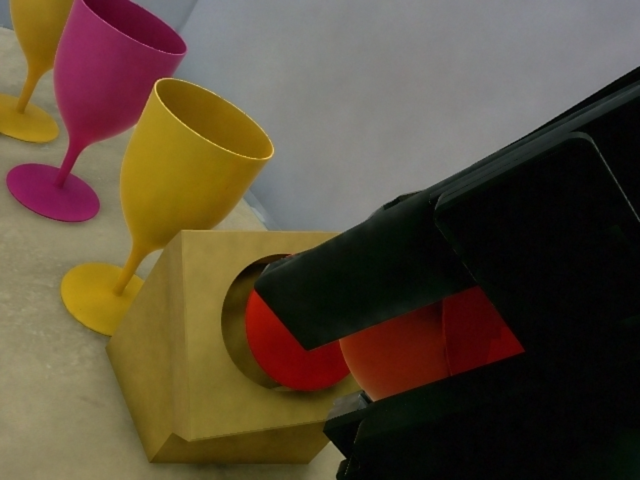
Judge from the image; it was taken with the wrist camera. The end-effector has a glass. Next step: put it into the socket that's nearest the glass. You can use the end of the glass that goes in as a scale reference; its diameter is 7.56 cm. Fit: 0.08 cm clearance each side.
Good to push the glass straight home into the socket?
Not yet. Tilt the glass's back end 5 degrees toward the top of the picture, pivoting on its leading end. Shift the glass 2 mm toward the top of the picture and 8 mm to the near side. Then push it straight in.
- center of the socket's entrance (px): (287, 320)
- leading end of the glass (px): (309, 320)
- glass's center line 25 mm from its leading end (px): (330, 321)
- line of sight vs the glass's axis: 25 degrees
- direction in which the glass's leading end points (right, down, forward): [-0.43, 0.11, 0.89]
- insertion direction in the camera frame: [-0.42, 0.19, 0.88]
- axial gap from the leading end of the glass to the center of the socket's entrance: 13 mm
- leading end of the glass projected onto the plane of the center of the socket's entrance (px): (300, 321)
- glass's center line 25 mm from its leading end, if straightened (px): (329, 316)
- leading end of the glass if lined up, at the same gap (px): (296, 319)
